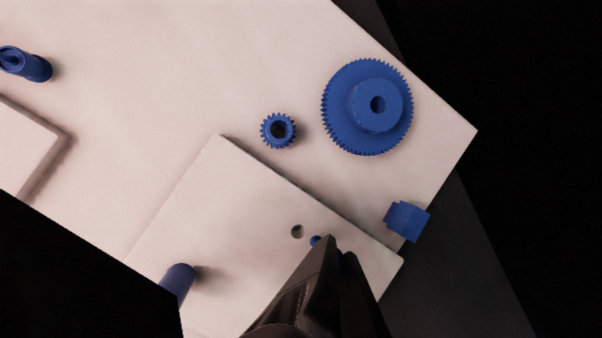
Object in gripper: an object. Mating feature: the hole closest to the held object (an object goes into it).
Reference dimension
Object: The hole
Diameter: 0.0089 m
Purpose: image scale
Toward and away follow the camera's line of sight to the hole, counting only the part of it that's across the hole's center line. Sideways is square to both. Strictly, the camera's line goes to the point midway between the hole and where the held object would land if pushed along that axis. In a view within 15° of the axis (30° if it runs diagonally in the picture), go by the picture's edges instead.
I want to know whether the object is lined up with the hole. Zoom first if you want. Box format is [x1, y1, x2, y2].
[270, 180, 370, 280]
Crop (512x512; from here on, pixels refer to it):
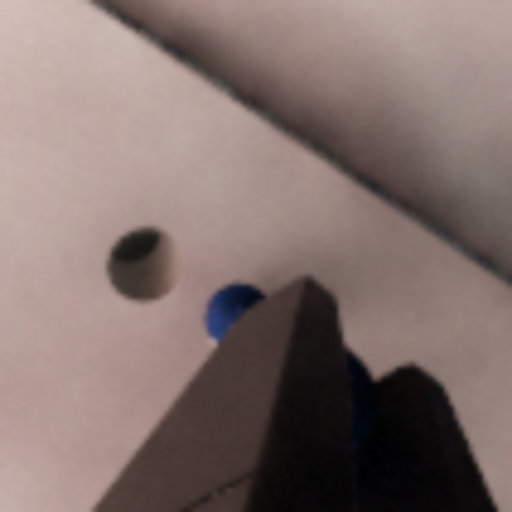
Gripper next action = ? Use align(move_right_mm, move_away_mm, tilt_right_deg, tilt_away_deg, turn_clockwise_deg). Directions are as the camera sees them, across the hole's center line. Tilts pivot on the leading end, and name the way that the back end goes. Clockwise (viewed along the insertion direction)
align(-6.8, -10.5, -4, 0, 0)
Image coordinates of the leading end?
(235,314)
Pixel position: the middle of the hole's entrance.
(145,265)
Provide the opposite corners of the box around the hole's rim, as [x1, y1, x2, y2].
[109, 229, 181, 301]
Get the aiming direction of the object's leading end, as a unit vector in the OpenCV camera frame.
[-0.23, -0.04, 0.97]
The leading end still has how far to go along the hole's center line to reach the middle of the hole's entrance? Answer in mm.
1.5 mm
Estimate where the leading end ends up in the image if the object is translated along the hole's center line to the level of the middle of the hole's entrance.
(232,309)
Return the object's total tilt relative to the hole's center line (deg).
5°
